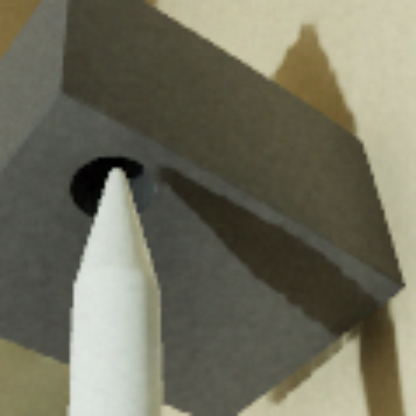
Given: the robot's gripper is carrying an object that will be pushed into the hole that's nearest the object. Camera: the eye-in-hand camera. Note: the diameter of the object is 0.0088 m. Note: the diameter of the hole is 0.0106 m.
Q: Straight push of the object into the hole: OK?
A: Not yet. Swing the object's rear end 8° towards the camera, pivoting on its leading end. Move the object 7 mm away from the camera. Then guide it straight in.

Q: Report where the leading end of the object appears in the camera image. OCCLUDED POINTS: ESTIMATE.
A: [117, 171]

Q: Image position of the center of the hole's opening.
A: [113, 189]

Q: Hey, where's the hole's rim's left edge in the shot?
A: [69, 189]

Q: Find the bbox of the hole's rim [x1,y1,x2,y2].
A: [70, 155, 156, 221]

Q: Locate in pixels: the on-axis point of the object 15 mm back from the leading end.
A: [116, 277]

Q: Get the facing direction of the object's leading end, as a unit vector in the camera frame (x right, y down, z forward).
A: [0.01, -0.89, 0.46]

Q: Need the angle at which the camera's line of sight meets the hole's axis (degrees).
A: 40

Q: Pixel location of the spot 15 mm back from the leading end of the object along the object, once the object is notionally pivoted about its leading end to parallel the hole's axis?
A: [117, 264]

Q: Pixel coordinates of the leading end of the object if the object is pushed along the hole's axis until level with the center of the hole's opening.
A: [117, 142]
